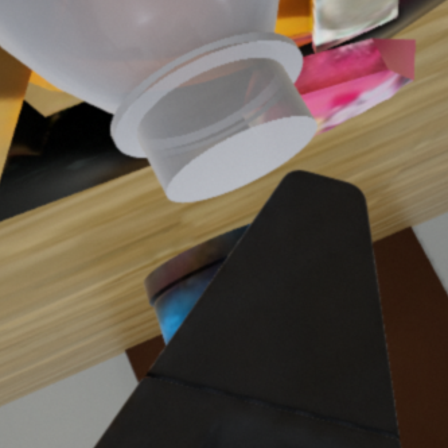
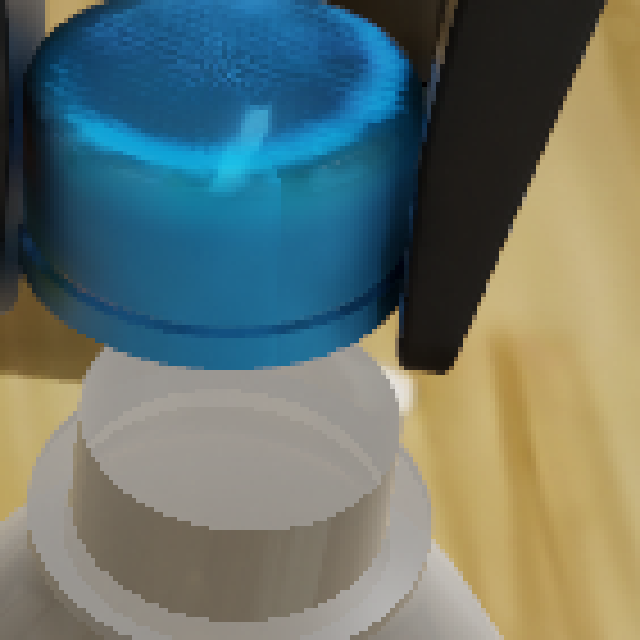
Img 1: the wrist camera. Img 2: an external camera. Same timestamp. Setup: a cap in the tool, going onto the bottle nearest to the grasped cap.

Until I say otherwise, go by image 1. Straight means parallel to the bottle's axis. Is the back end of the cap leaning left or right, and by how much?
Left, 5°
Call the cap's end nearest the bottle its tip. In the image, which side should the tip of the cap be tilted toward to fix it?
Left
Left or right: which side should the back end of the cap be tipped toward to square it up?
Right
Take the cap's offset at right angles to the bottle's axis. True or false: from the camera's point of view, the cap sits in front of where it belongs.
False
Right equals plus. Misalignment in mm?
-6 mm
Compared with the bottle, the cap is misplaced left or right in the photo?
Left
